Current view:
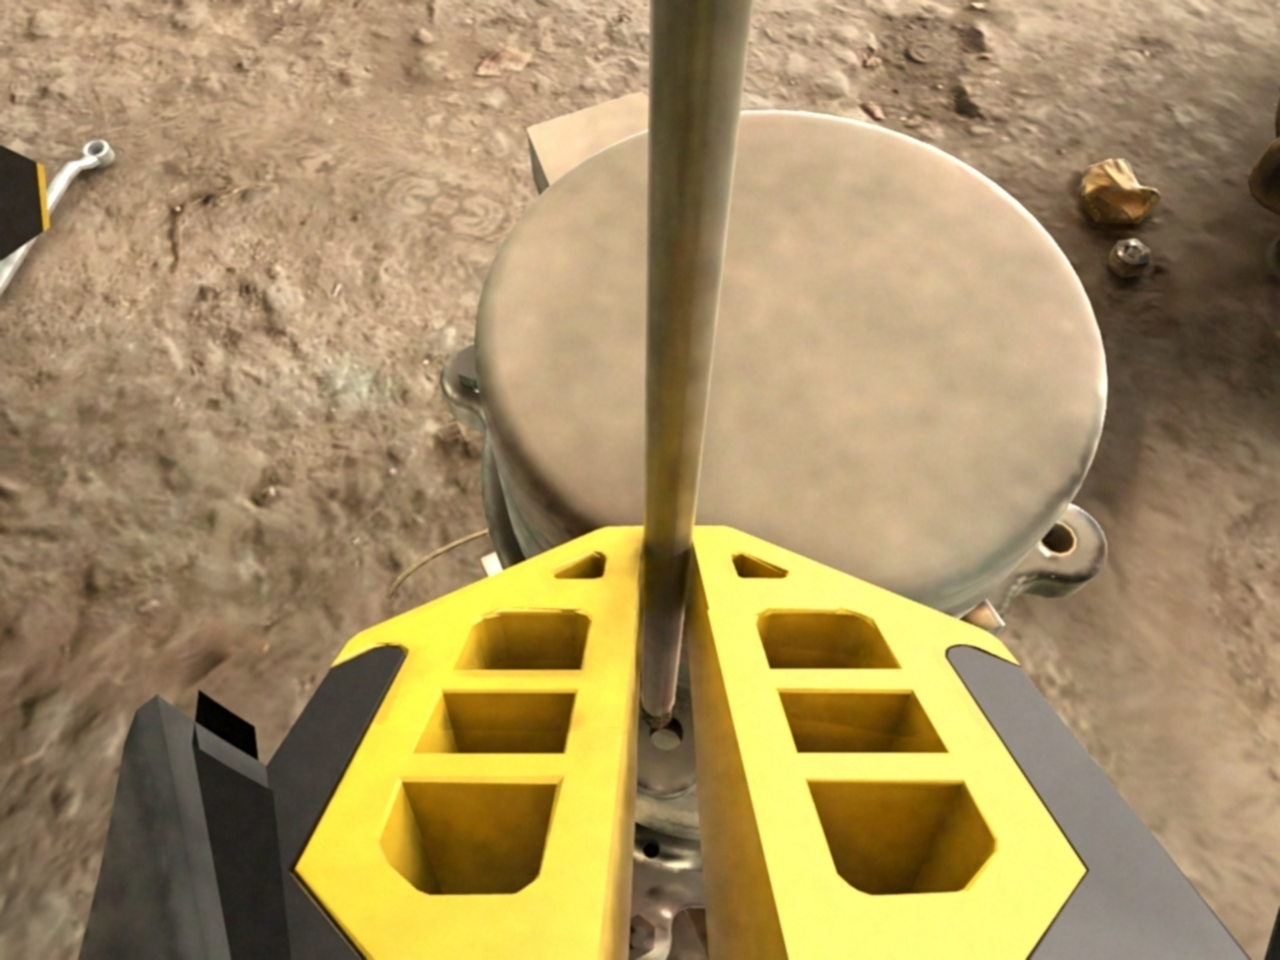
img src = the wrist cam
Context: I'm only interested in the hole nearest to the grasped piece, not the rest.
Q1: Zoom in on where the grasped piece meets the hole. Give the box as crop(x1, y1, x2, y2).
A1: crop(600, 650, 730, 780)
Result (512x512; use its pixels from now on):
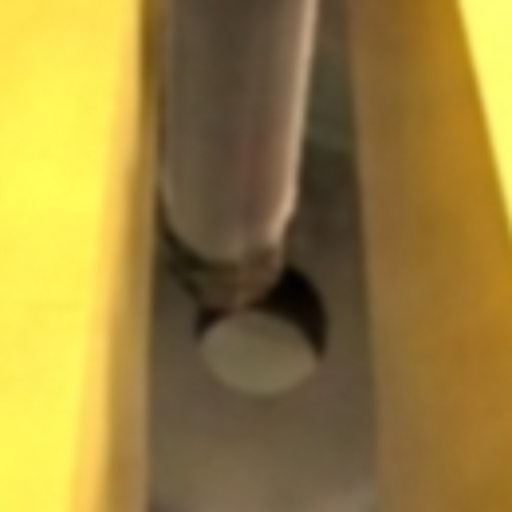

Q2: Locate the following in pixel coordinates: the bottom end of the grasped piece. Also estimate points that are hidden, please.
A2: [224, 252]

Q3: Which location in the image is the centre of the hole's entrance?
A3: [261, 325]

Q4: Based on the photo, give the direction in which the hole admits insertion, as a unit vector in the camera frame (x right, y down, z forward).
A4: [0.00, 0.48, 0.88]

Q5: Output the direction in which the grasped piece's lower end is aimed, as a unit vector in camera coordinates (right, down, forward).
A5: [0.00, 0.52, 0.85]

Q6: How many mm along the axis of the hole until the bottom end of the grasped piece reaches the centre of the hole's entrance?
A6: Can't tell exactly from nearly end-on: about 0 to 6 mm. A look from the side would help.

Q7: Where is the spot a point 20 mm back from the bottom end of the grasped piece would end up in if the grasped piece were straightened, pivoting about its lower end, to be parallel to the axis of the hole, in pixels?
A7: [233, 122]

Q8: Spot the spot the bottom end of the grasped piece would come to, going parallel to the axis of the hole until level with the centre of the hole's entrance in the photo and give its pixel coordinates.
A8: [223, 270]

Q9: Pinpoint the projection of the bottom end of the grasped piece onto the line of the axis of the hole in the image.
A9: [263, 308]

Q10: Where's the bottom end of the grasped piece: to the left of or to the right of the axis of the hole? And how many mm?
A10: Left, 1.6 mm

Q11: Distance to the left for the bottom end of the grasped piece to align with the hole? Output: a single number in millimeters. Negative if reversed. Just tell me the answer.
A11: -1.6

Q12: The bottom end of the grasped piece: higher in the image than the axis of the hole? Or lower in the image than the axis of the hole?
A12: Higher

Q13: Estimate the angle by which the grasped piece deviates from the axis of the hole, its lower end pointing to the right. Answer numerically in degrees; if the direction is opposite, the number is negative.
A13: 0

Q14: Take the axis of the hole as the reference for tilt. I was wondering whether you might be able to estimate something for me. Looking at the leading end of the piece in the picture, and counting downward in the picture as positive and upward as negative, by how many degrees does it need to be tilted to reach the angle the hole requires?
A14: -3°

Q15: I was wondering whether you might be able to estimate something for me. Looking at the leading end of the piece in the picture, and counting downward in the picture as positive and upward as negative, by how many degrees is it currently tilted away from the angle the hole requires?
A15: +3°
